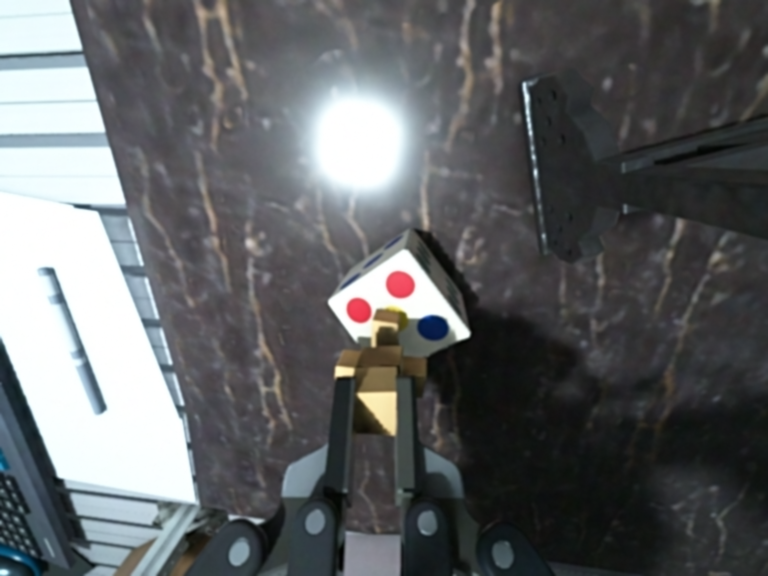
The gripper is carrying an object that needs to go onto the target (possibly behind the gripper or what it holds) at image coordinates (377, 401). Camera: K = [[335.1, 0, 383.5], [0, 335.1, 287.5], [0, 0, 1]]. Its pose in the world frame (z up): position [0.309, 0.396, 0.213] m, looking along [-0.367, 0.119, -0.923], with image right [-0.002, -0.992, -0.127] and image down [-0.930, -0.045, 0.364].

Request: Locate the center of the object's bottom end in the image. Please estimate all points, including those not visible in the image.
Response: (375, 387)
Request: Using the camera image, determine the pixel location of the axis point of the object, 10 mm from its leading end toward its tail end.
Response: (374, 405)
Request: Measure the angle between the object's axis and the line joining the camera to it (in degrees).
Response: 41°
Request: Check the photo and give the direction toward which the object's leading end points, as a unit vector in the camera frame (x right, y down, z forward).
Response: [0.01, -0.41, 0.91]
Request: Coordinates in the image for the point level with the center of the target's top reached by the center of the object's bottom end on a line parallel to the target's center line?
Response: (376, 383)
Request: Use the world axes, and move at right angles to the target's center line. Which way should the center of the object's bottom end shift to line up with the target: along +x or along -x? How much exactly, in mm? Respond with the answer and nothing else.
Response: -x, 8.8 mm
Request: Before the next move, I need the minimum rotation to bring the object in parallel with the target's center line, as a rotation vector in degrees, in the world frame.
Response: [-7, 3, 0]
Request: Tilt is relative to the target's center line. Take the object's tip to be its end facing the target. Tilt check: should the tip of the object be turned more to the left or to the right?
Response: right
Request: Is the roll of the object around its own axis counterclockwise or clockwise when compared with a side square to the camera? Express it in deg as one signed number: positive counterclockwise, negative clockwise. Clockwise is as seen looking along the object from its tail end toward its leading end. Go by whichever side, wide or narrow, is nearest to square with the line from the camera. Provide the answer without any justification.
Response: +5
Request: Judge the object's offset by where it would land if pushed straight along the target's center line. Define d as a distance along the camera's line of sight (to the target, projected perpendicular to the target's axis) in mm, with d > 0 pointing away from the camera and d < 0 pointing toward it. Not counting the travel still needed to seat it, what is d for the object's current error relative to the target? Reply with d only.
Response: -8.5
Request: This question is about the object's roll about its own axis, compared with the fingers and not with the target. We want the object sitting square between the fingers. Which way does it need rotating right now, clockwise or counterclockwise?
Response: It needs rotating clockwise, by 3°.
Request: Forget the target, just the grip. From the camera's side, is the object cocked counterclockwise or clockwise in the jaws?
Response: counterclockwise
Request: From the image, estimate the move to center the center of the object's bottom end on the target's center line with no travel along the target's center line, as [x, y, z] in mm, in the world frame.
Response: [-8.8, -0.4, 0.0]
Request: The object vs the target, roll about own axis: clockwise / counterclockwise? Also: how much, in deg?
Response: Counterclockwise, 2°
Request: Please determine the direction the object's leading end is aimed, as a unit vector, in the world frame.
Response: [0.05, 0.12, -0.99]
